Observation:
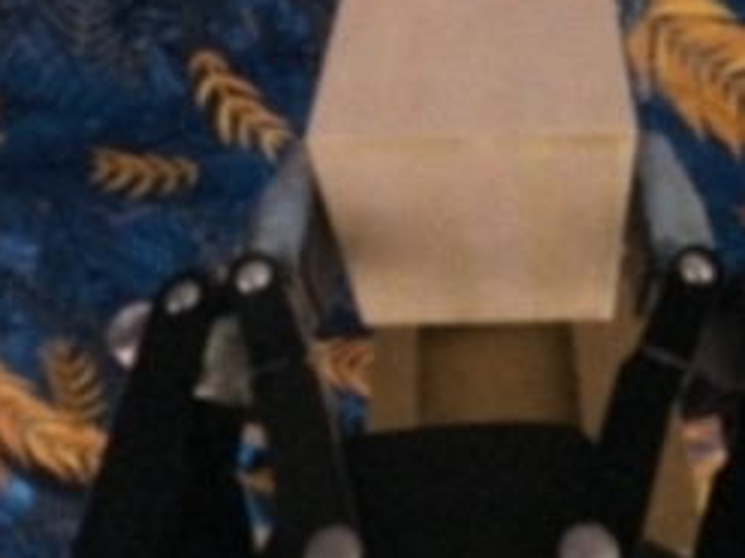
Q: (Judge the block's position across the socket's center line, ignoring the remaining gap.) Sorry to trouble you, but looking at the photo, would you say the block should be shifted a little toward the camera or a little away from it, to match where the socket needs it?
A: away
